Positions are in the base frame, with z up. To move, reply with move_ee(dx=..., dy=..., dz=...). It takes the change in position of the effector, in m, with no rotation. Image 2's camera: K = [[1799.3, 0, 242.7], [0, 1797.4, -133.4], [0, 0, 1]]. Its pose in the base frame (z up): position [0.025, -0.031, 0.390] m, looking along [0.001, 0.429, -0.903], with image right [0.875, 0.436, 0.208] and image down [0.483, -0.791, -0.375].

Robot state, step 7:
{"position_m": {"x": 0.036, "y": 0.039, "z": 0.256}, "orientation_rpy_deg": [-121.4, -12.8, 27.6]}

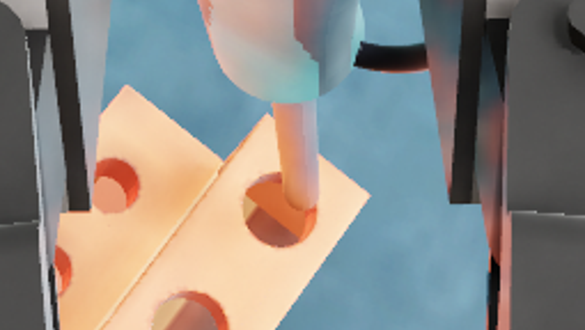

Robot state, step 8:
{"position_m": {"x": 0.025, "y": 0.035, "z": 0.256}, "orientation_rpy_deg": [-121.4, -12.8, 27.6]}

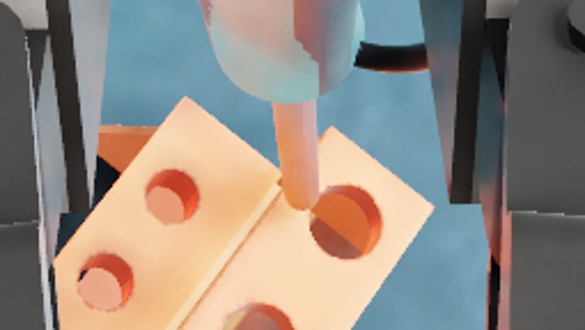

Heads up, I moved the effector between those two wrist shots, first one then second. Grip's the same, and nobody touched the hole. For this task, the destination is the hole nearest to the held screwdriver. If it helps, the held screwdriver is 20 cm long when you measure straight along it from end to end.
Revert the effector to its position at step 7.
move_ee(dx=0.011, dy=0.004, dz=0.000)
